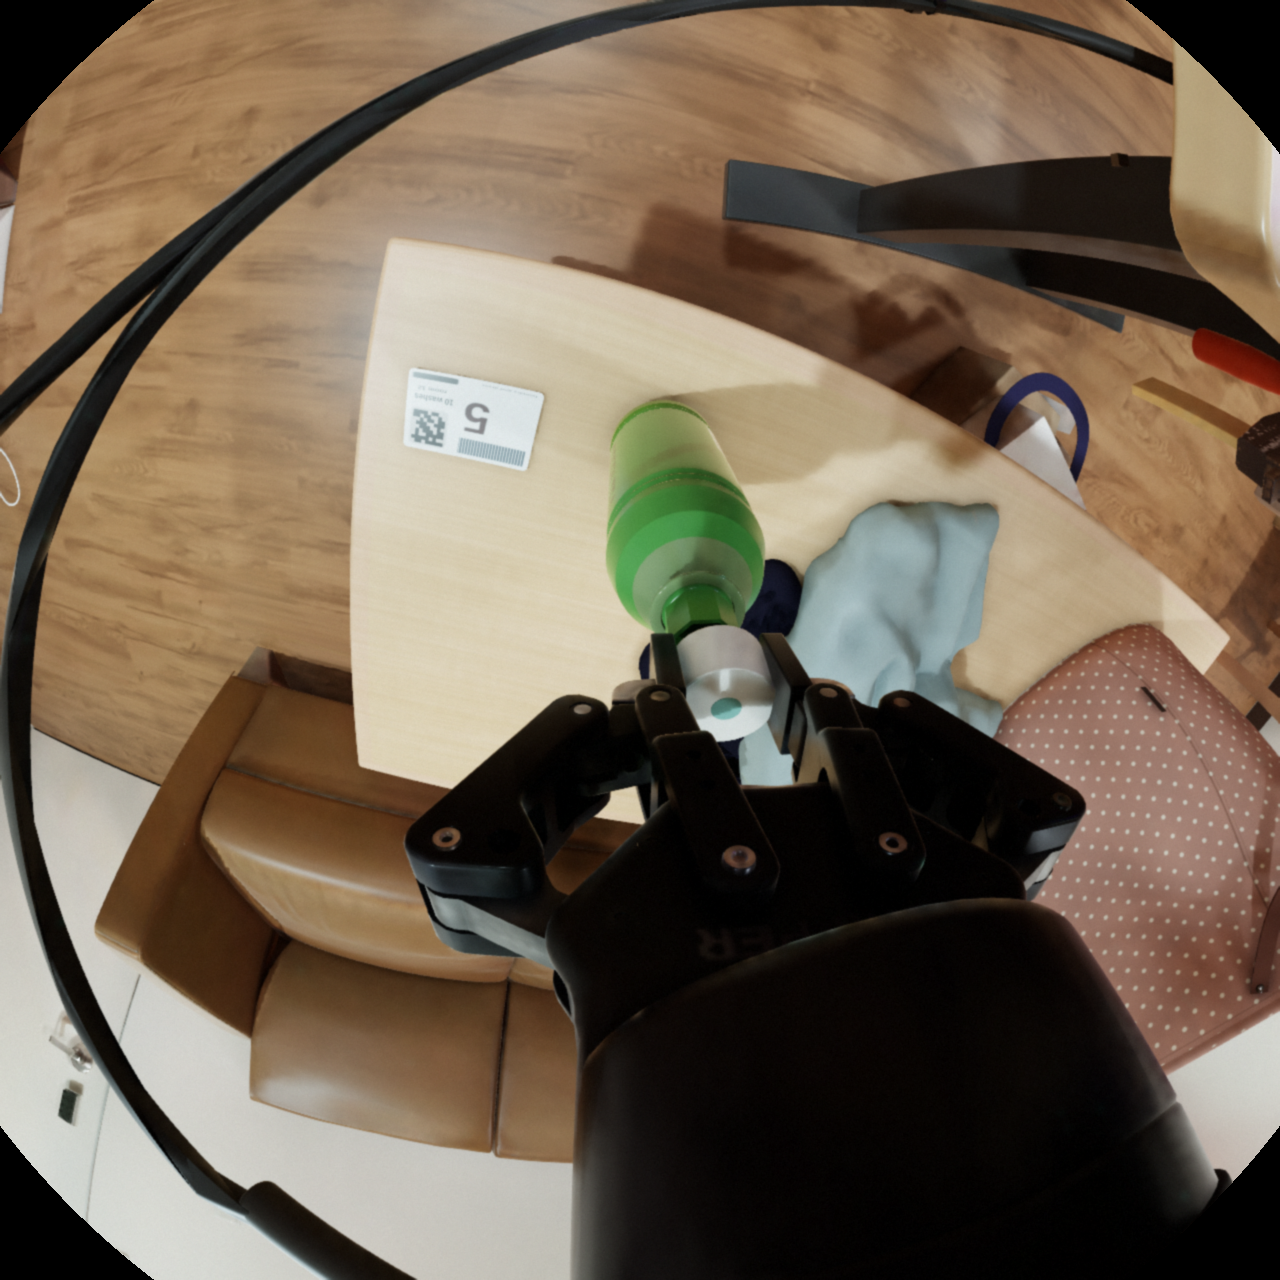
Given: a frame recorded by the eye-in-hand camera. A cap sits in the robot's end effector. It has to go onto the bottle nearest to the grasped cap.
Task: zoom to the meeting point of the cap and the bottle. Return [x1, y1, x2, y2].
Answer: [650, 590, 830, 770]
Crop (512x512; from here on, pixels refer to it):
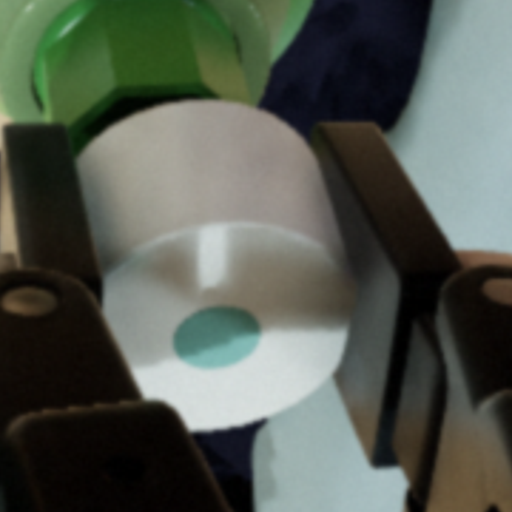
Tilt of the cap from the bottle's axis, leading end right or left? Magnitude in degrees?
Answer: 0°
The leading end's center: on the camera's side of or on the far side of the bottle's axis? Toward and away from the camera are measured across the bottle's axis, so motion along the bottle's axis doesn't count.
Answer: far side
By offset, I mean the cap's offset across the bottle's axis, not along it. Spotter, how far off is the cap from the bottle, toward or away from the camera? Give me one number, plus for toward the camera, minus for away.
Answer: -1.6 mm
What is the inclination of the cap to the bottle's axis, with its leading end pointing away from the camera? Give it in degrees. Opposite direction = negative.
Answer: -1
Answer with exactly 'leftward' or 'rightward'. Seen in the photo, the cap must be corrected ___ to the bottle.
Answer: leftward
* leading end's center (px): (189, 204)
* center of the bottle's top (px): (155, 167)
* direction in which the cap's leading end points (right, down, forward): [-0.04, -0.62, 0.78]
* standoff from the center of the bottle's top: 5.5 mm
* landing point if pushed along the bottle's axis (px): (182, 172)
